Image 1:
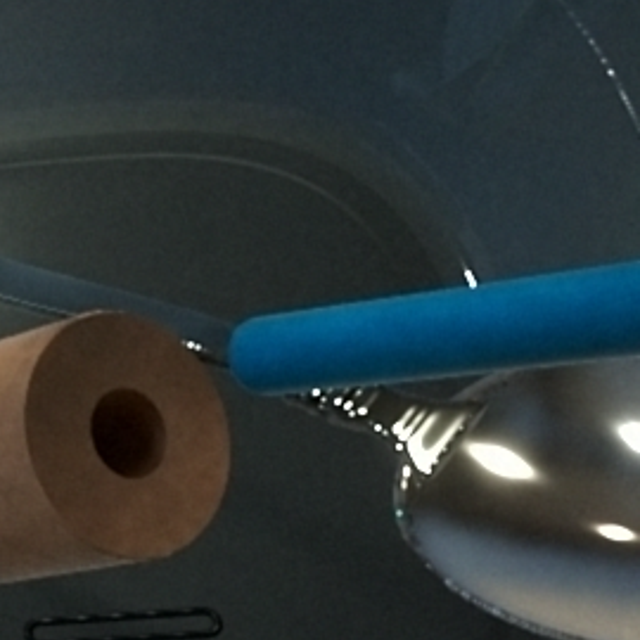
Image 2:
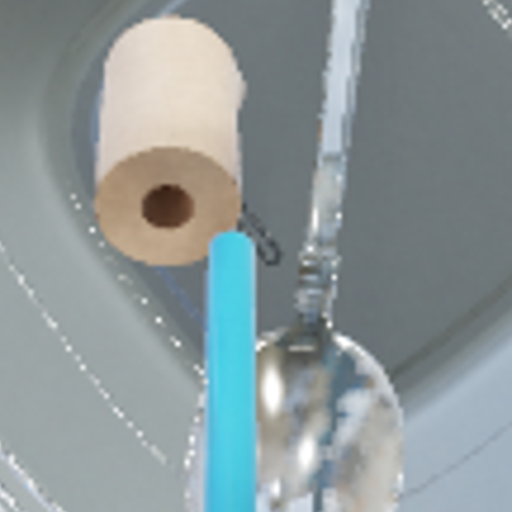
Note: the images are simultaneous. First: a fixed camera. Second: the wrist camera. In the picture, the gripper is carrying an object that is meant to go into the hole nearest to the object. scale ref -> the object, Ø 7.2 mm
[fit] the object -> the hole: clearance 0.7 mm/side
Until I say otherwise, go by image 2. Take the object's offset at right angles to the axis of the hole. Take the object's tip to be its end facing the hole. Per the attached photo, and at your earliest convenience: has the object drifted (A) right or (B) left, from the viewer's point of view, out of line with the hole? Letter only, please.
A

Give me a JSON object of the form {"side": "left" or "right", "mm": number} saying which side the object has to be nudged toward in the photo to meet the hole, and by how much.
{"side": "left", "mm": 10.0}

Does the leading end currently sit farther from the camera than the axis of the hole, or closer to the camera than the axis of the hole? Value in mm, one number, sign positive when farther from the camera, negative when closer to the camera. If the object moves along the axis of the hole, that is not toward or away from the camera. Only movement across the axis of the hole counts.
+2.1

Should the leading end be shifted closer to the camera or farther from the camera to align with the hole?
closer

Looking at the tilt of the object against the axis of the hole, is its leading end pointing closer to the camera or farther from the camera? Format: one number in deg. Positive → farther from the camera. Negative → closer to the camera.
-5

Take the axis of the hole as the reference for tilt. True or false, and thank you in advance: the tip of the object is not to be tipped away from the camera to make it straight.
False

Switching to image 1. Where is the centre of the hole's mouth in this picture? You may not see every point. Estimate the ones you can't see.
(128, 433)

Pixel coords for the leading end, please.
(253, 357)

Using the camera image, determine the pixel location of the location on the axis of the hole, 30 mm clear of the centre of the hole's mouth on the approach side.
(362, 378)

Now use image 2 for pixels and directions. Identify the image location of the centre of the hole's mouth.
(167, 207)

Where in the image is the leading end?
(231, 245)

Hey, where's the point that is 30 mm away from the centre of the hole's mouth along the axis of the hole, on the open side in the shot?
(166, 321)

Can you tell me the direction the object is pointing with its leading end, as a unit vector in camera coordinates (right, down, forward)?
[0.00, -0.82, 0.57]

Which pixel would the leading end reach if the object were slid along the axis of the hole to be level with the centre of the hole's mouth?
(230, 217)

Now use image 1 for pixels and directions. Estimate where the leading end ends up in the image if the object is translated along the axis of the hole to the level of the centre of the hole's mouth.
(194, 373)

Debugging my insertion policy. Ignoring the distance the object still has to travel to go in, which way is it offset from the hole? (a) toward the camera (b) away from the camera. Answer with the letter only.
b

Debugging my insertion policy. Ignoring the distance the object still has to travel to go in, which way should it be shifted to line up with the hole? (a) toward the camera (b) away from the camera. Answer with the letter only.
a
